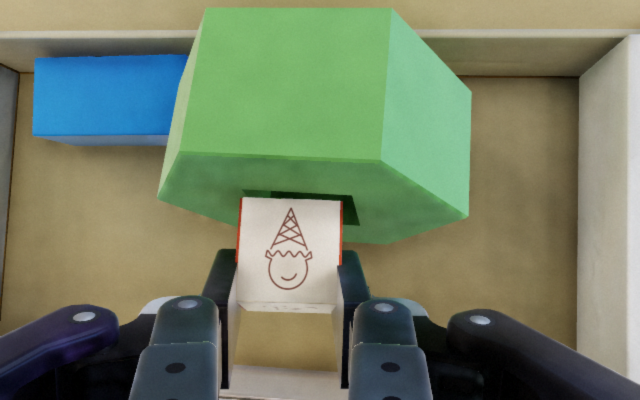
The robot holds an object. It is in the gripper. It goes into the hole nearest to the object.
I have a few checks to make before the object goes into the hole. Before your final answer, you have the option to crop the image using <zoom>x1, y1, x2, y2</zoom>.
<zoom>190, 100, 470, 380</zoom>
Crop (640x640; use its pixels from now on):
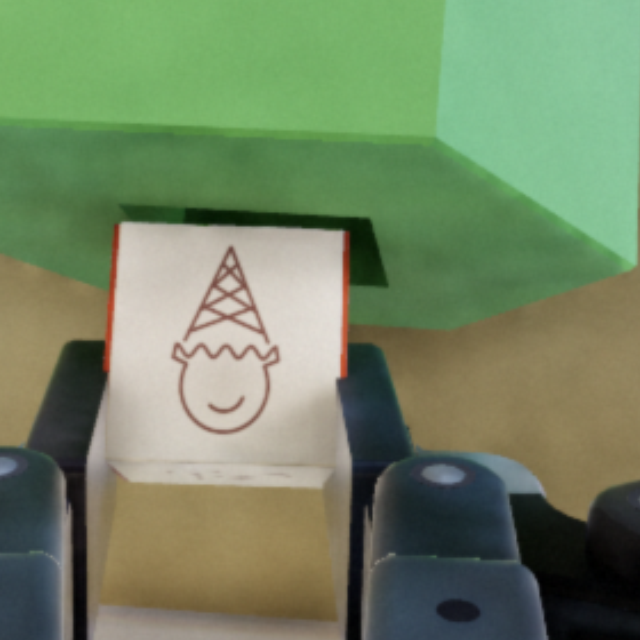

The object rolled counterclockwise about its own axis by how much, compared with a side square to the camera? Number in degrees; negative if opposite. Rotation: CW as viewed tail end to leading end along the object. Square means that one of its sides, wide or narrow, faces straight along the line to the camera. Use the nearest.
2.2

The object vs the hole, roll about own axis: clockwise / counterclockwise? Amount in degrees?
Clockwise, 9.0°

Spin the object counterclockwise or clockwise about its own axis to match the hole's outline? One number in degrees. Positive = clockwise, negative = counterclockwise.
-9.0

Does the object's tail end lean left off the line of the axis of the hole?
No

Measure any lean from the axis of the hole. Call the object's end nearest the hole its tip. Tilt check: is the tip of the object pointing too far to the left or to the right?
left
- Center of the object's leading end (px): [235, 256]
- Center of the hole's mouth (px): [263, 248]
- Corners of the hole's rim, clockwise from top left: [117, 203], [370, 217], [389, 287], [176, 274]
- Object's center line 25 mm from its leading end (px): [226, 454]
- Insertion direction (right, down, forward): [0.10, -0.95, 0.29]
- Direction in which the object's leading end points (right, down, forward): [0.03, -0.96, 0.28]
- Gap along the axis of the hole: 1.4 mm
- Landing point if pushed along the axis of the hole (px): [236, 246]
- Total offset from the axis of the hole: 3.4 mm
